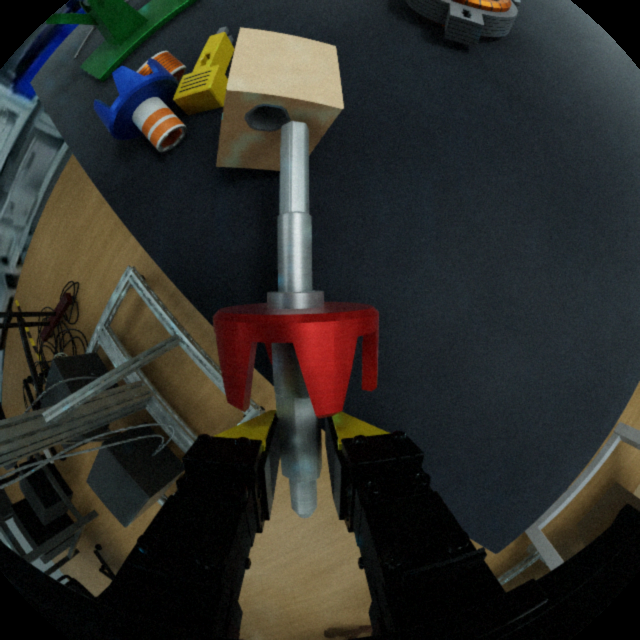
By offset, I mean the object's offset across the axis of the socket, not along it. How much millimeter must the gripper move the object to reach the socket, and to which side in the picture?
10.8 mm to the left

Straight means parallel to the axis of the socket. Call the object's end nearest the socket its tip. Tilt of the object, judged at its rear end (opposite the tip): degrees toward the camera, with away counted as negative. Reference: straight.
-7°
